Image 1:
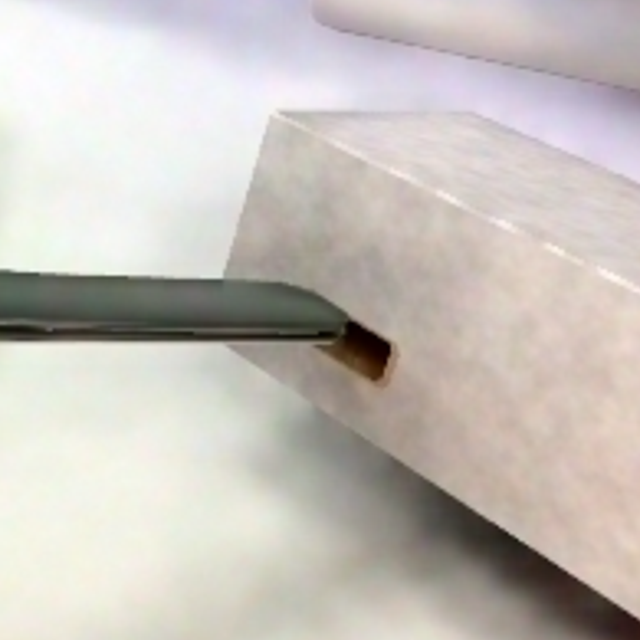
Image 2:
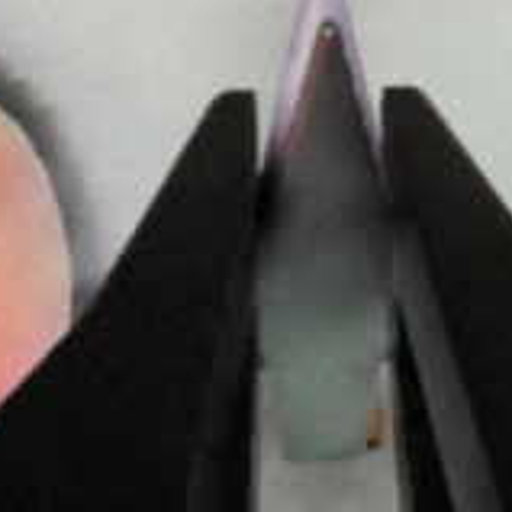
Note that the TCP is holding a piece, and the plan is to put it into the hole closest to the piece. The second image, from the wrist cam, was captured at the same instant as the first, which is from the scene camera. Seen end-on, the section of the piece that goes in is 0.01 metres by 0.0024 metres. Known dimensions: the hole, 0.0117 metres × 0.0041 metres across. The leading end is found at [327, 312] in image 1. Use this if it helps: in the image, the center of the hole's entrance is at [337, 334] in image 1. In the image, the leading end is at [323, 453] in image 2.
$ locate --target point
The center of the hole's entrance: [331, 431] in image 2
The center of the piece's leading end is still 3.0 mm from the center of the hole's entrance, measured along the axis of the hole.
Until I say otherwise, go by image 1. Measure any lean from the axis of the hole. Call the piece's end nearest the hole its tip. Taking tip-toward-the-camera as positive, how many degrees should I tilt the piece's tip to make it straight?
-12 degrees

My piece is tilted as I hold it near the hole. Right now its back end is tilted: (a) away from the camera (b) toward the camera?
a

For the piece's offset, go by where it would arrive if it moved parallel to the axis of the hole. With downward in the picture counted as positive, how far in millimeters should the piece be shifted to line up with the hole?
+2 mm

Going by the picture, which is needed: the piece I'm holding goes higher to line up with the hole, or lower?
lower

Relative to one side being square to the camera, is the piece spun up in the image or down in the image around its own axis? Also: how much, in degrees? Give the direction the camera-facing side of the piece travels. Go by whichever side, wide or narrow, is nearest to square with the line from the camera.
Down, 21°

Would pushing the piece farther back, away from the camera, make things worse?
No

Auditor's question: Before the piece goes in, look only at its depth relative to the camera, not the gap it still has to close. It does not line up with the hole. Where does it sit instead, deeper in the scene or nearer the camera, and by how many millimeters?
Nearer the camera, 2 mm

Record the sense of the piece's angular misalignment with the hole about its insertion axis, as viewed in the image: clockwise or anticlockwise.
anticlockwise

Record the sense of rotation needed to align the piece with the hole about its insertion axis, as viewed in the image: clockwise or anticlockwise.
clockwise
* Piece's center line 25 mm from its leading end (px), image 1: [77, 302]
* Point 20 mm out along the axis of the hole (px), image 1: [184, 364]
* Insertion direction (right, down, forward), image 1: [0.72, -0.12, 0.68]
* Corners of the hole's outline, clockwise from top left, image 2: [286, 415], [377, 410], [378, 448], [285, 453]
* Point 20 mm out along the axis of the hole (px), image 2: [286, 394]
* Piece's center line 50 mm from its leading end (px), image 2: [324, 356]
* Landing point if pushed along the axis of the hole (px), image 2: [330, 458]
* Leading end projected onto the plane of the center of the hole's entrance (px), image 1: [347, 308]
